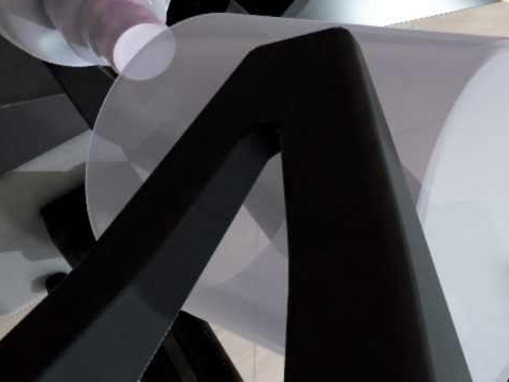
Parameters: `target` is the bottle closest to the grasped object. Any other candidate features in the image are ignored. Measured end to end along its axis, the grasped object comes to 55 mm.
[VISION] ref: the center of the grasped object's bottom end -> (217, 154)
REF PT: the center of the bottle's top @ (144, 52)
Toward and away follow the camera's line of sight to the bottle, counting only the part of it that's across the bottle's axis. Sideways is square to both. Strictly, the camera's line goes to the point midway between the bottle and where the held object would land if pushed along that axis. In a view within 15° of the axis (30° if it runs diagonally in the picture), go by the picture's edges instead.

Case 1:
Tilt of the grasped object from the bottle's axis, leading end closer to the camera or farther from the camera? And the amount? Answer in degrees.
Farther, 4°

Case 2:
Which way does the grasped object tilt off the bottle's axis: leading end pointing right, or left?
Left

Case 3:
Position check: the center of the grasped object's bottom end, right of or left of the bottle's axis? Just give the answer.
Left

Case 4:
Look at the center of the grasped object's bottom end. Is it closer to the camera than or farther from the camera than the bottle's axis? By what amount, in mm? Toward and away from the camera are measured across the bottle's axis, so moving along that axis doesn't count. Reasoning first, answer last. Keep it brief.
Leading end at (217, 154), bottle at (144, 52)
Gap along the axis ≈ 38.3 mm
Pushed straight on, it lands at (142, 67)
Its miss has a component of 10.2 px farther from the camera
Scale that way ≈ 3.97 px/mm
Offset = 10.2 / 3.97 = 2.6 mm
Answer: Farther, 2.6 mm
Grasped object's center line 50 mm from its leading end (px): (470, 220)
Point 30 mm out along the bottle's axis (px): (201, 115)
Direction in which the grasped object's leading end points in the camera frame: [-0.81, -0.10, 0.58]
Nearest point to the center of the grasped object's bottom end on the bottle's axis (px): (221, 136)
